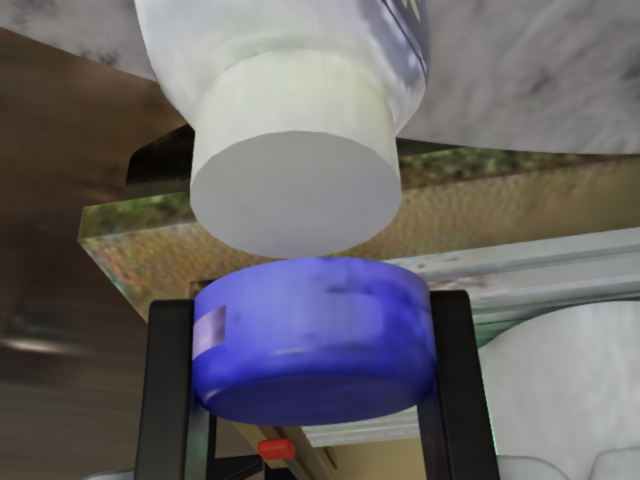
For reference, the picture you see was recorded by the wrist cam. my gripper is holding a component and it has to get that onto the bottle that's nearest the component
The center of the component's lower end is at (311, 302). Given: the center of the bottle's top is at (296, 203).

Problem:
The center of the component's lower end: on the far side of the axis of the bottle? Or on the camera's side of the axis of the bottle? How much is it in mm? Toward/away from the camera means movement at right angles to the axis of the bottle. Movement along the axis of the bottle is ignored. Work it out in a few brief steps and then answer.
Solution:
Leading end at (311, 302), bottle at (296, 203)
Gap along the axis ≈ 15.0 mm
Pushed straight on, it lands at (309, 230)
Its miss has a component of 27.7 px away from the camera
Scale that way ≈ 3.31 px/mm
Offset = 27.7 / 3.31 = 8.4 mm
Answer: Far side, 8.4 mm
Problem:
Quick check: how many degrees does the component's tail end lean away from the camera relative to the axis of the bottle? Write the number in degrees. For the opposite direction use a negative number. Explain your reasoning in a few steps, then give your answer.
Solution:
If it were straight, the component would be seen about 61° from end-on
It's seen about 69° from end-on
Its tail end leans 69 - 61 = 8° away from the camera, so its leading end points towards the camera
Answer: 8
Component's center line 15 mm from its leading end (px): (316, 389)
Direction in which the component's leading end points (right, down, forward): [-0.05, -0.89, 0.45]
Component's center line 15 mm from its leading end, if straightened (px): (315, 385)
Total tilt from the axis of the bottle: 8 degrees
